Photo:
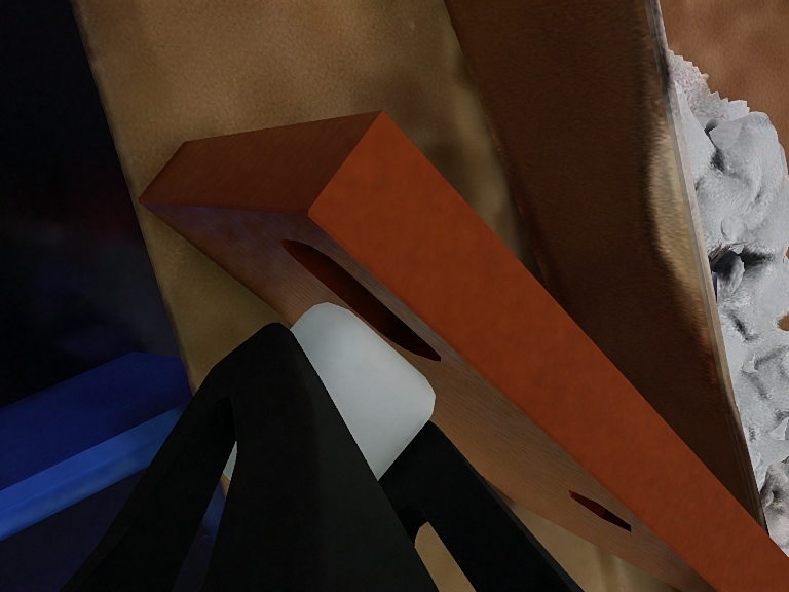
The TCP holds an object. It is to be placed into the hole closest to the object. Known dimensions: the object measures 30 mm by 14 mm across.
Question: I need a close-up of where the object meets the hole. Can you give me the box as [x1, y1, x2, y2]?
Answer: [110, 80, 560, 530]
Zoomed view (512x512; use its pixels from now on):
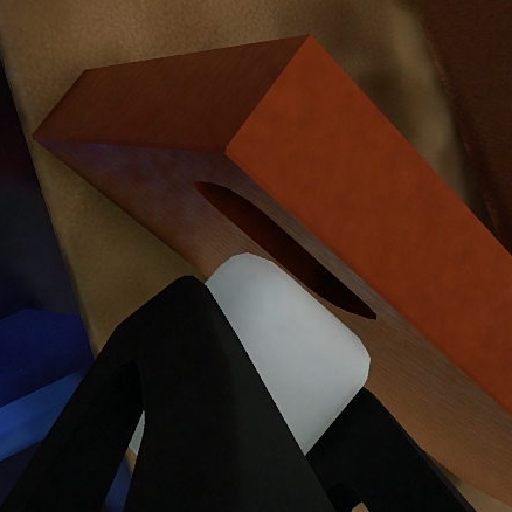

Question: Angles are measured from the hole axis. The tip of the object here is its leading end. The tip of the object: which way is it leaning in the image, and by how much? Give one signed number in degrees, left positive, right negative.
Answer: -6°

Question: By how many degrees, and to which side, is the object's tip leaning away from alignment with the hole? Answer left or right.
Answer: 6 degrees, right

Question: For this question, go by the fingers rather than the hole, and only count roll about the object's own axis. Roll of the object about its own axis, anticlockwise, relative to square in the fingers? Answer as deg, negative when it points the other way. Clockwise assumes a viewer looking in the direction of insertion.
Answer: -17

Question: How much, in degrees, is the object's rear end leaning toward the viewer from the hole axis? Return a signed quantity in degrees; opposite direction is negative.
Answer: -9

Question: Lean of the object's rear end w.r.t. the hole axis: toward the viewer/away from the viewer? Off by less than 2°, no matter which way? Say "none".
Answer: Away

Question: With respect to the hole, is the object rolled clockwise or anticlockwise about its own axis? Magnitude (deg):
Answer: 16° clockwise

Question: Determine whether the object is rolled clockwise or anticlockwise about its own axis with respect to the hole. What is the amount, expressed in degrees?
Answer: 16° clockwise

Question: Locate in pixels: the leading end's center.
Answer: [317, 301]

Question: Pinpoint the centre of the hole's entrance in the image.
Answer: [287, 253]

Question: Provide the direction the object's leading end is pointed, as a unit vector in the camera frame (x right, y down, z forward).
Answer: [0.65, -0.76, 0.08]

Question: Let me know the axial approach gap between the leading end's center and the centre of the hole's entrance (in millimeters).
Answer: 3

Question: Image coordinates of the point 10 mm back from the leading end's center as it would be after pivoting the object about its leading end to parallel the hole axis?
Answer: [277, 360]

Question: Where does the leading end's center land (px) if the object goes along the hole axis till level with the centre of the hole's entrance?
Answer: [330, 282]
